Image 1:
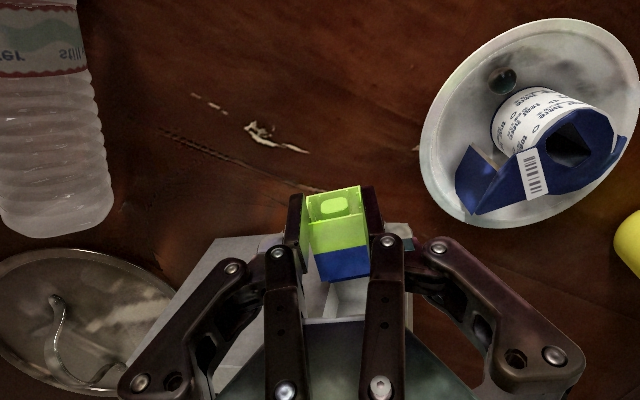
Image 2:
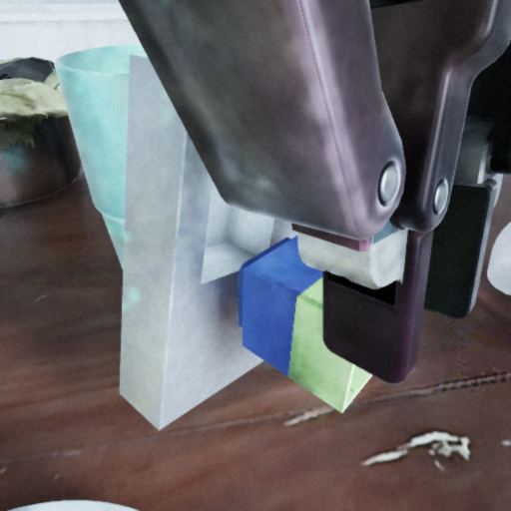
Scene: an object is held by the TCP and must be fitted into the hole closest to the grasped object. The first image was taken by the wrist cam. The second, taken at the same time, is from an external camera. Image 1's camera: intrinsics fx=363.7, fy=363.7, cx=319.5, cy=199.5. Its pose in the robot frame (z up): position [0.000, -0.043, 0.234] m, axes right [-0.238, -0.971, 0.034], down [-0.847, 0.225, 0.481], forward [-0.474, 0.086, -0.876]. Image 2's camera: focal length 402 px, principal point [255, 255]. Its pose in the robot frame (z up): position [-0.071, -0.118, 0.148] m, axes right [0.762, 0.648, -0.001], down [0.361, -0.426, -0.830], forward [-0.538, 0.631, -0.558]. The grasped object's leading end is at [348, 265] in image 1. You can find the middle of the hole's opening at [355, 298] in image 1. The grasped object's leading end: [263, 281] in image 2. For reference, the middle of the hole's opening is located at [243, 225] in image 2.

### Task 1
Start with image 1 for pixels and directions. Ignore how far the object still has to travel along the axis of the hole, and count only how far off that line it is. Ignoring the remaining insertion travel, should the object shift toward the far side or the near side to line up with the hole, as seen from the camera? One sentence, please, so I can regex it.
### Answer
It should shift toward the near side.
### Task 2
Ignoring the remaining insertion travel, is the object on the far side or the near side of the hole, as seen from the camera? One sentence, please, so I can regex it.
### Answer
It is on the far side.
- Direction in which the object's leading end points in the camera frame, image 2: [-0.75, -0.38, 0.54]
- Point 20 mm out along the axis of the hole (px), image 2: [293, 246]
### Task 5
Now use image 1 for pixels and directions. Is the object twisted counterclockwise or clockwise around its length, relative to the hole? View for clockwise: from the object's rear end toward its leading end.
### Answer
Counterclockwise
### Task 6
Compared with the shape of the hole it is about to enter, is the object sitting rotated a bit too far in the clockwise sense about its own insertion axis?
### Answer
No
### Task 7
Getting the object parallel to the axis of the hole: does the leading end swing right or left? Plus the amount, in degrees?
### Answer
1° right
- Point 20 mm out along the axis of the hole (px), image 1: [348, 271]
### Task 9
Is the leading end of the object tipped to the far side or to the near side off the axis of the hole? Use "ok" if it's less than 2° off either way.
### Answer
ok
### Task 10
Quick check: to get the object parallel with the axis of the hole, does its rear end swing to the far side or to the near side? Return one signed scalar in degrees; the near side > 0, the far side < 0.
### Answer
1
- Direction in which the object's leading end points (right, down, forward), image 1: [0.23, 0.86, 0.46]
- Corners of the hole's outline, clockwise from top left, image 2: [212, 177], [283, 170], [266, 260], [200, 284]
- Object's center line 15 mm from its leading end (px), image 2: [299, 300]
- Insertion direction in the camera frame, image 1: [0.24, 0.85, 0.47]
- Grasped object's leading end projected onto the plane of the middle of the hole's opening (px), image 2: [245, 272]
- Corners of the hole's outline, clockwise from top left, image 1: [331, 278], [387, 276], [384, 323], [320, 323]
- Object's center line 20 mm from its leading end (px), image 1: [342, 238]
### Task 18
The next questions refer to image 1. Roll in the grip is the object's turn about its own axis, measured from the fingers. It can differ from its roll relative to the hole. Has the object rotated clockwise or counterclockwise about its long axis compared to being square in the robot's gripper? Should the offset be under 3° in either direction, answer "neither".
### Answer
neither
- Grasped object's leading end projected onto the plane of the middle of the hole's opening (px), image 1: [351, 276]
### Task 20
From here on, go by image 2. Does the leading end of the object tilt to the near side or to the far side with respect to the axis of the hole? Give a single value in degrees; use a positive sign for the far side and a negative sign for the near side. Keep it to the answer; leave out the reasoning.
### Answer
0
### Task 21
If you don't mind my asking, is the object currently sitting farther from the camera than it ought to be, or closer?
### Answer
farther
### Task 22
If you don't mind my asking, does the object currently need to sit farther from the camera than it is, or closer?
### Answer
closer
